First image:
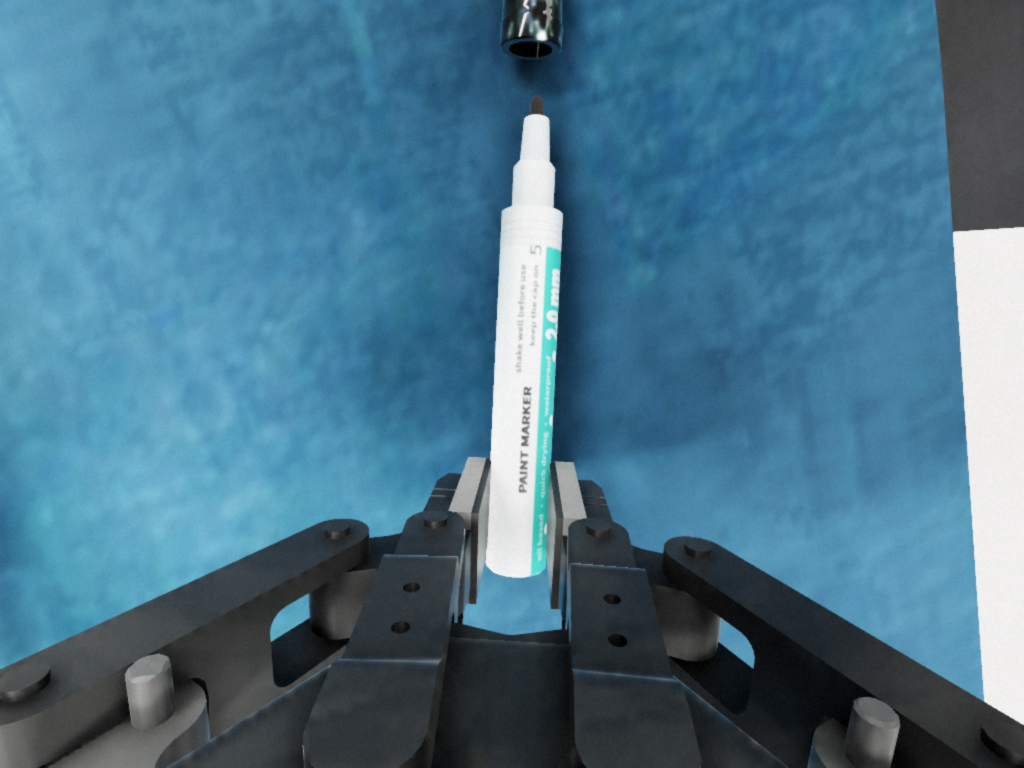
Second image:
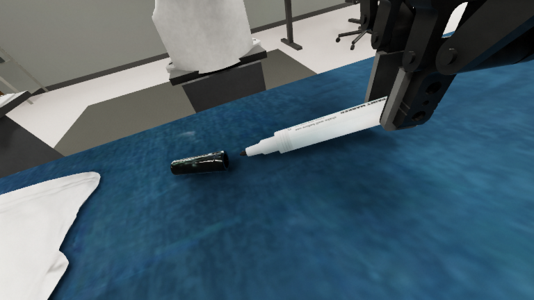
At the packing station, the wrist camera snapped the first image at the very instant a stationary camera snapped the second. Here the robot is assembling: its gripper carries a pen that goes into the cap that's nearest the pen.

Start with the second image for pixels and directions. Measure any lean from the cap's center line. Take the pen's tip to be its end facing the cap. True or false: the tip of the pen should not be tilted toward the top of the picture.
False
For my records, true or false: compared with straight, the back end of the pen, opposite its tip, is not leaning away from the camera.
True
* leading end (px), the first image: (537, 95)
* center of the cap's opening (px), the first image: (530, 49)
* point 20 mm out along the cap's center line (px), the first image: (526, 130)
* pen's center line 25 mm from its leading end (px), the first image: (533, 189)
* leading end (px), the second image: (239, 154)
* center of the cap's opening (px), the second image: (226, 160)
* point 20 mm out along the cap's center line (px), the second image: (250, 157)
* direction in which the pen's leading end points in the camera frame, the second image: [-0.93, 0.28, 0.22]
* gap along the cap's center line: 12 mm
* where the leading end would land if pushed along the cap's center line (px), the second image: (225, 156)
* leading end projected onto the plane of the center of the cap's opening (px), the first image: (540, 47)
